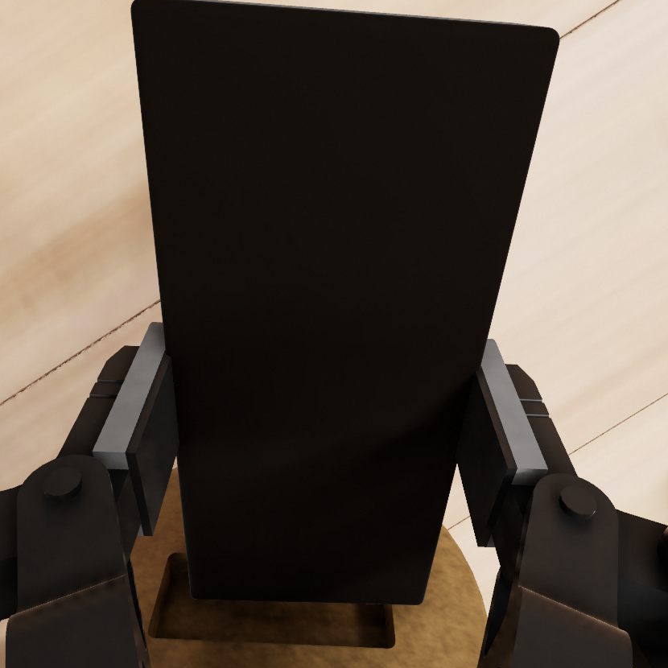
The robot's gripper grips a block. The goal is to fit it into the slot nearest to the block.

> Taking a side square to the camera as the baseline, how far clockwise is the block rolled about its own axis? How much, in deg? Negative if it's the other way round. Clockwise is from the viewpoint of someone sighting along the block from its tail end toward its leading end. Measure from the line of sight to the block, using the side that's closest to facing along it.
-2
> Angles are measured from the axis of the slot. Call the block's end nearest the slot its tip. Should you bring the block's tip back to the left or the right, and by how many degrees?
The left, 2°
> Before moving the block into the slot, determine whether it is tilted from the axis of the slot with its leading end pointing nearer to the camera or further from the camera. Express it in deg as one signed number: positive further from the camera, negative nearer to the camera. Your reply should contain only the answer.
-1
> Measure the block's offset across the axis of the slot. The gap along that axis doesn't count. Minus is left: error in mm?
8.0 mm
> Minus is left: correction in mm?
-8.0 mm
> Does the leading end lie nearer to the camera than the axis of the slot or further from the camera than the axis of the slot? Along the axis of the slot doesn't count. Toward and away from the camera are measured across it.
Further
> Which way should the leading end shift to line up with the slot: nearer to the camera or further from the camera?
Nearer
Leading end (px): (308, 567)
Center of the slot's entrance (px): (276, 597)
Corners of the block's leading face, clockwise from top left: (205, 531), (412, 537), (423, 608), (189, 602)
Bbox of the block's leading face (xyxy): [189, 531, 423, 608]
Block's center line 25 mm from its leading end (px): (313, 505)
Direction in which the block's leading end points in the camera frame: [-0.07, 0.86, 0.50]
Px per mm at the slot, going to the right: 3.7
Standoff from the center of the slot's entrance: 4.8 mm
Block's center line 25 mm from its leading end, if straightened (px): (316, 507)
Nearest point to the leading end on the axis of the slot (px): (277, 587)
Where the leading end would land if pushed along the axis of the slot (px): (307, 578)
